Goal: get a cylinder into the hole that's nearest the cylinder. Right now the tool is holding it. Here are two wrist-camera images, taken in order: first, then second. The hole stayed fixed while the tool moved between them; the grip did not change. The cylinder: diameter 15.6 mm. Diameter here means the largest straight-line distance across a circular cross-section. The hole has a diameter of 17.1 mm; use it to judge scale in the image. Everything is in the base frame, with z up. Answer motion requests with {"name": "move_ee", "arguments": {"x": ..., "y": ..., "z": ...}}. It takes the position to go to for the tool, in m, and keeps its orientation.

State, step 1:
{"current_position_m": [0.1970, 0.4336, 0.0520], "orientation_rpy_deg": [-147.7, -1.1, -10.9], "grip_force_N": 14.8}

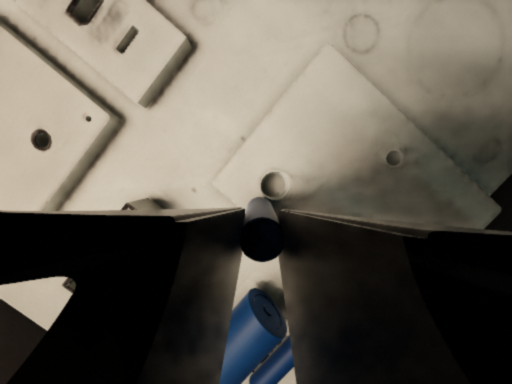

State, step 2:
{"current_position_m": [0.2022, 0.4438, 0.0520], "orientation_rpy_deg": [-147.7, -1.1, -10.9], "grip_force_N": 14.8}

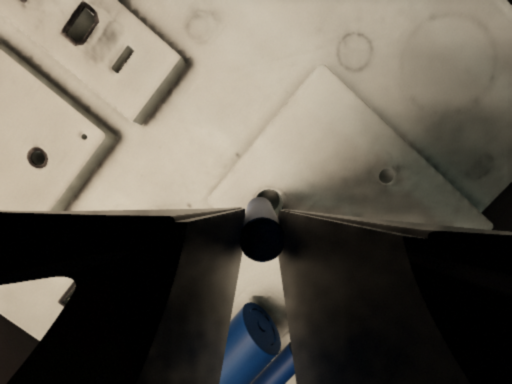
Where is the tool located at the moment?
[0.2022, 0.4438, 0.0520]
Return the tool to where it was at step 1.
{"name": "move_ee", "arguments": {"x": 0.1970, "y": 0.4336, "z": 0.0520}}
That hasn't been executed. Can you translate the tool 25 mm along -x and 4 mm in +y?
{"name": "move_ee", "arguments": {"x": 0.1772, "y": 0.4478, "z": 0.0520}}
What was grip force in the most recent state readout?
14.8 N
